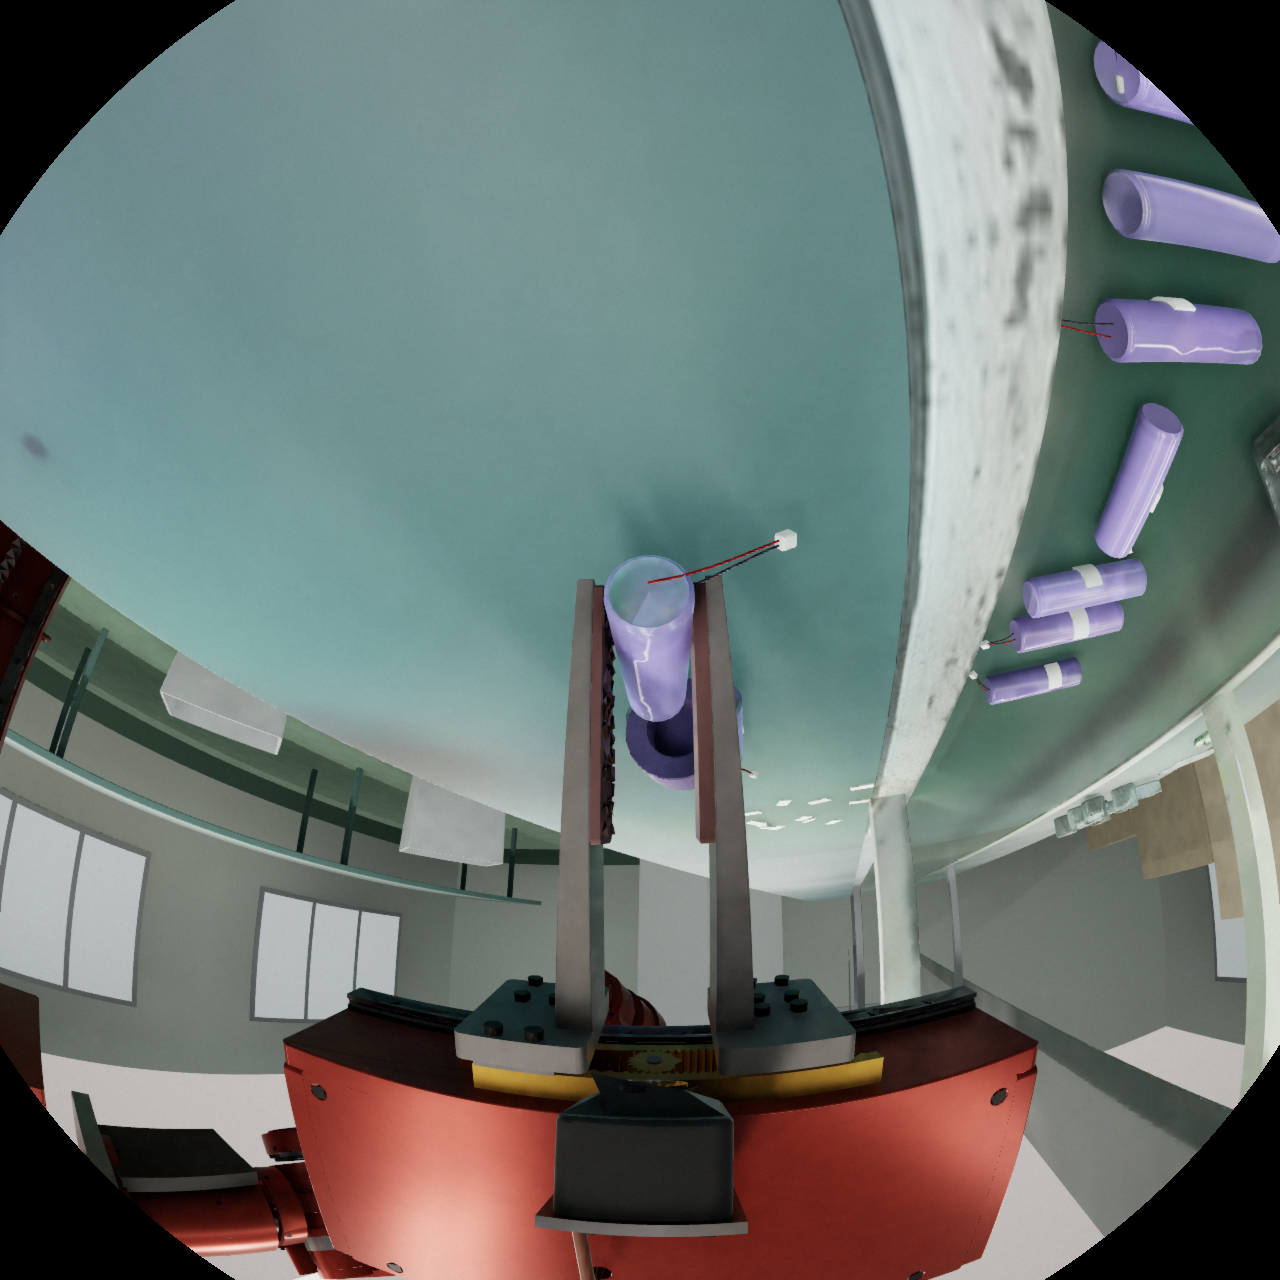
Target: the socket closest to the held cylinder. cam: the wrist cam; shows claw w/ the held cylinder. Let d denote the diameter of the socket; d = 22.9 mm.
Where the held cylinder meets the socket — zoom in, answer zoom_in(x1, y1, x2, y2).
zoom_in(510, 560, 740, 790)
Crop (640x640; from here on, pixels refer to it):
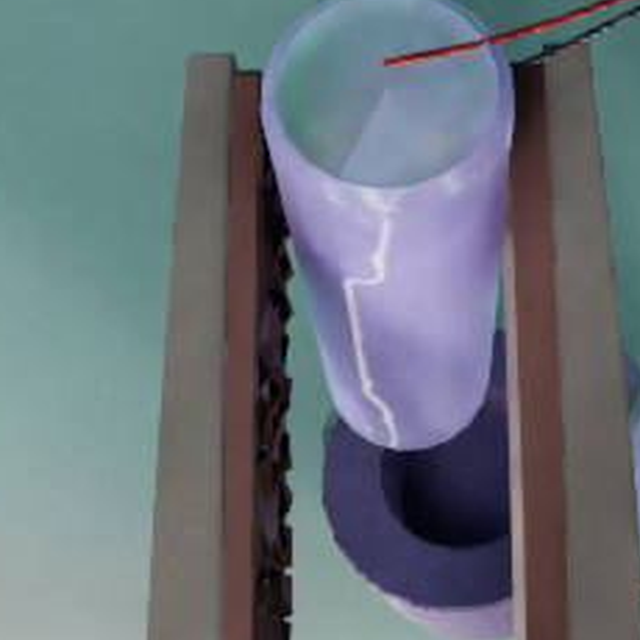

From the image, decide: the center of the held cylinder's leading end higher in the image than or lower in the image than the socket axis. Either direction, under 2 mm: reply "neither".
neither

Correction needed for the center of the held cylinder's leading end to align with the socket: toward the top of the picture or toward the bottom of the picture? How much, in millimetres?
Down, 0.4 mm

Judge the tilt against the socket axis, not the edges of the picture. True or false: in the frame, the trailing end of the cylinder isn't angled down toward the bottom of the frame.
False

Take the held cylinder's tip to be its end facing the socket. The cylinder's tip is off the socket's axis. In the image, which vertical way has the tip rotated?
Up

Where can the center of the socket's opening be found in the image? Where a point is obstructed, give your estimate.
(465, 463)

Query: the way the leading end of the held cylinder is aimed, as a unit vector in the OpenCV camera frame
[0.05, 0.40, 0.91]

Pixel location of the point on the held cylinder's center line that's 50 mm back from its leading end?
(395, 187)

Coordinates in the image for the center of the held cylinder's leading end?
(408, 374)

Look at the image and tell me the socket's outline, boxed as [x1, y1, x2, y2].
[380, 383, 552, 547]

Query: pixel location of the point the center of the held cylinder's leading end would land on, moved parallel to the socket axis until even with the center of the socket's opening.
(464, 460)

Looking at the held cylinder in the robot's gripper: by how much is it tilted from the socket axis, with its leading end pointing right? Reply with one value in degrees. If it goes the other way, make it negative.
-14

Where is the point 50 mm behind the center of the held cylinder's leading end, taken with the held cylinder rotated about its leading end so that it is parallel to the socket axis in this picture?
(254, 134)

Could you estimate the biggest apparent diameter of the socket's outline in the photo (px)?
178 px

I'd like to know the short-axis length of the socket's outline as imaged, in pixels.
160 px
